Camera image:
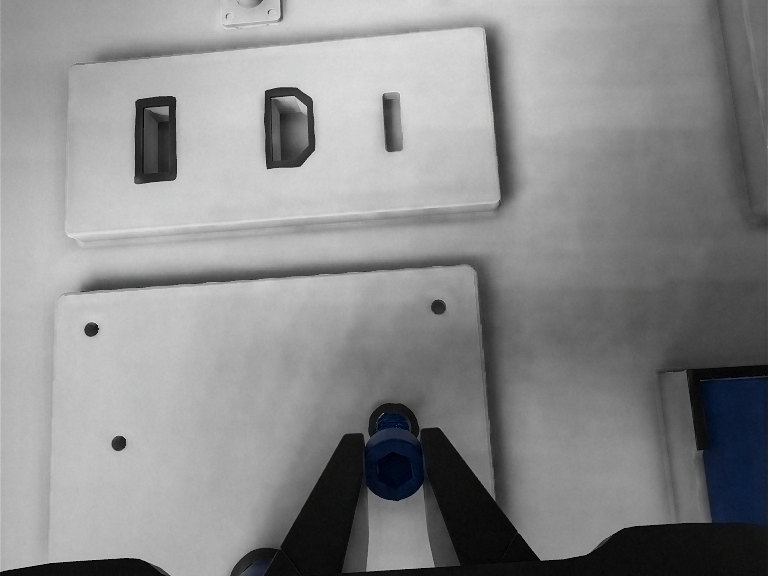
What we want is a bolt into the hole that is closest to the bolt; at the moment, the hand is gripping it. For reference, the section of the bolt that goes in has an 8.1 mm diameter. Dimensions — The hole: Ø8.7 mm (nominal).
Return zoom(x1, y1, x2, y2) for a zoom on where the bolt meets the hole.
zoom(350, 390, 450, 490)
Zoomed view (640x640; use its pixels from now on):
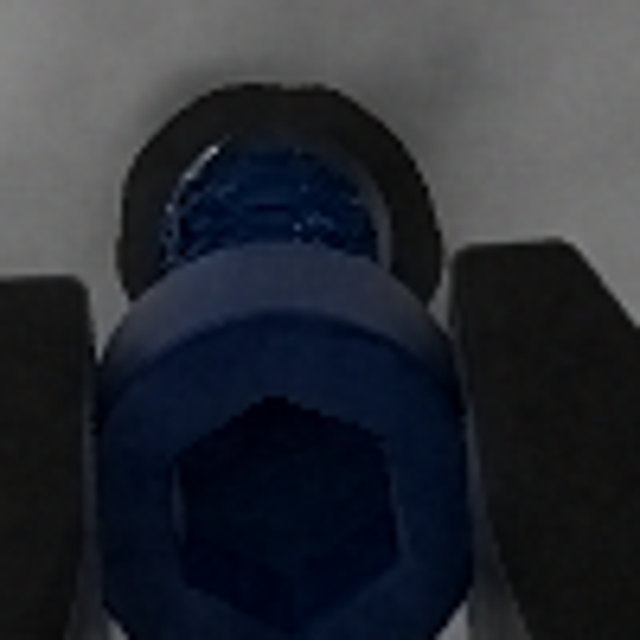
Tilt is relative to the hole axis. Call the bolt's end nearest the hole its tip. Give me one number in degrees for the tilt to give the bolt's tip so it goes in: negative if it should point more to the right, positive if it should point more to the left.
-4°
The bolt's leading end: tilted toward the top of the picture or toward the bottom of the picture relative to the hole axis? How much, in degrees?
14° up
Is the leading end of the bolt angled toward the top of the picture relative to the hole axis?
yes
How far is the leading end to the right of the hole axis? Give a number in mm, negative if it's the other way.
0
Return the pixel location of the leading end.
(268, 248)
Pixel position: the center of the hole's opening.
(277, 243)
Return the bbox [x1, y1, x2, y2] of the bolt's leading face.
[158, 140, 377, 355]
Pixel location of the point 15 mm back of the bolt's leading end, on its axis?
(275, 377)
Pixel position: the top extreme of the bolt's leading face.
(268, 140)
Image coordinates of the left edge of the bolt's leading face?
(157, 250)
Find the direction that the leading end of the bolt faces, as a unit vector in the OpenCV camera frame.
[0.00, -0.08, 1.00]
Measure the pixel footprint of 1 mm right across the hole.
26.0
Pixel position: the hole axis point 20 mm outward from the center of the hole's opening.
(242, 271)
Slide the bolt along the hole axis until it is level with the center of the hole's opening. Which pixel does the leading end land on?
(273, 244)
